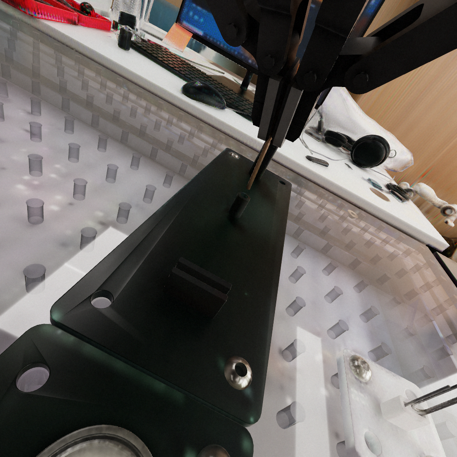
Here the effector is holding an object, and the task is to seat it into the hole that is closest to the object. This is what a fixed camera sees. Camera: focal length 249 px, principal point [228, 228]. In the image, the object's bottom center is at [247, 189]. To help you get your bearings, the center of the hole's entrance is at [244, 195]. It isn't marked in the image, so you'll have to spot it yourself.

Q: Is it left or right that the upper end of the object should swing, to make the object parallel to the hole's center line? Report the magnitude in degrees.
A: right, 5 degrees
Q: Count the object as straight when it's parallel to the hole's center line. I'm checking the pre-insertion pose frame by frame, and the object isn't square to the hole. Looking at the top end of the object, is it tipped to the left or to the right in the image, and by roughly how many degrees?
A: To the left, about 5°
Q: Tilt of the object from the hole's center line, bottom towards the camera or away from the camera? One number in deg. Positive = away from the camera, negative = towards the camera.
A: -14
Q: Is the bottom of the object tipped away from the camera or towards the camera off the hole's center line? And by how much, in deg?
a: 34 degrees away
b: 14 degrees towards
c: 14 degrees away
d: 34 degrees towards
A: b
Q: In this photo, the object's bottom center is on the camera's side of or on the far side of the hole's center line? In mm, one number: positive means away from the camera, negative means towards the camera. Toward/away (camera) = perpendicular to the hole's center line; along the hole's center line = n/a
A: +6.4
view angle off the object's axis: 79 degrees
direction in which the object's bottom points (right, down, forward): [-0.38, 0.86, 0.35]
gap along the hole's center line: 1.7 mm
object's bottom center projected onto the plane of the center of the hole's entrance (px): [246, 191]
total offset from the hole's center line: 6.4 mm
